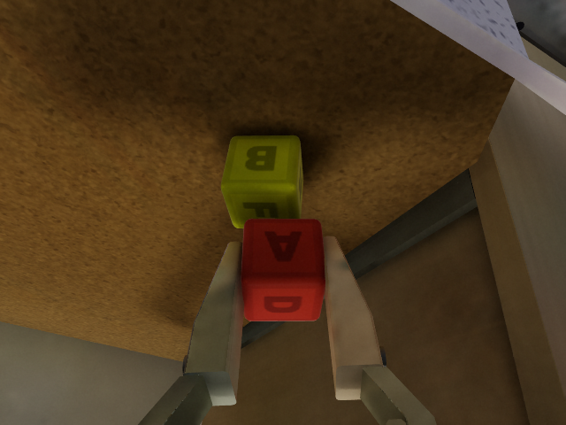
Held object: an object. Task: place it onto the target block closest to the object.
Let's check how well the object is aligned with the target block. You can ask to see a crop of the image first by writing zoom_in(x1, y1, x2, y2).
zoom_in(190, 130, 390, 330)
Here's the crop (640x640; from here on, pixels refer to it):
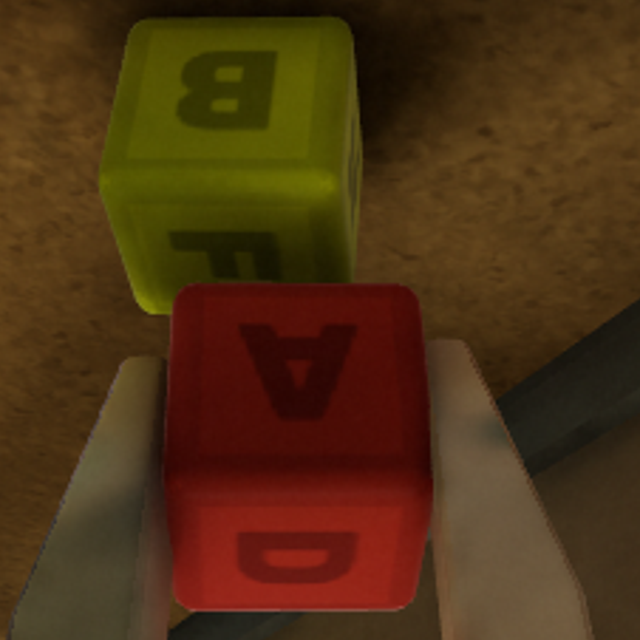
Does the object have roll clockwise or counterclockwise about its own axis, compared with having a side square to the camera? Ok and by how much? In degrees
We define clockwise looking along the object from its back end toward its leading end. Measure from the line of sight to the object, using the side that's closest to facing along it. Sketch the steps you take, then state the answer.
Across its leading end, its midline runs from (181, 348) to (405, 349)
Square to the camera, that would run from (181, 351) to (405, 346)
So it's rolled about 2° clockwise
=> 2° clockwise
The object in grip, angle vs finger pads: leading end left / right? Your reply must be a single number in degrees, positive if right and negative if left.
0
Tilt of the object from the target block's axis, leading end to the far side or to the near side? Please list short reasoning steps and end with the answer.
If it were straight, the object would be seen about 58° from end-on
It's seen about 52° from end-on
Its back end leans 58 - 52 = 6° to the near side, so its leading end points to the far side
=> Far side
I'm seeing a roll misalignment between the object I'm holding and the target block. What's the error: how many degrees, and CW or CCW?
7° CW
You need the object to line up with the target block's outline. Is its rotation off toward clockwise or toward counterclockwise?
It's off toward clockwise.
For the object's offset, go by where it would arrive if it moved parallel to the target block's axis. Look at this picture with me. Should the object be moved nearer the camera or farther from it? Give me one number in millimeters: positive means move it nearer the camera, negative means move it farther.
+8.5 mm
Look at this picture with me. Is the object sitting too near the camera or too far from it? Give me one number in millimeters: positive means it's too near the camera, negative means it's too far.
-8.5 mm
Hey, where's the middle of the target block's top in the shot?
(228, 259)
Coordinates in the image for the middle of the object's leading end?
(293, 349)
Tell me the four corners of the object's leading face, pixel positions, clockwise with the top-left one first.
(177, 274), (415, 276), (396, 414), (185, 414)
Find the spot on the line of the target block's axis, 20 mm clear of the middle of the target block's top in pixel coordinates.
(212, 377)
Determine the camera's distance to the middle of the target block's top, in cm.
19.5 cm
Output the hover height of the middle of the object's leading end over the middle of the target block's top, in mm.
8.7
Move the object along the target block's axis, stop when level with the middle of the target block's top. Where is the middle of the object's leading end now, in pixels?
(298, 300)
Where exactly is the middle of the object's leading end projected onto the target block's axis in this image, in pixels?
(222, 308)
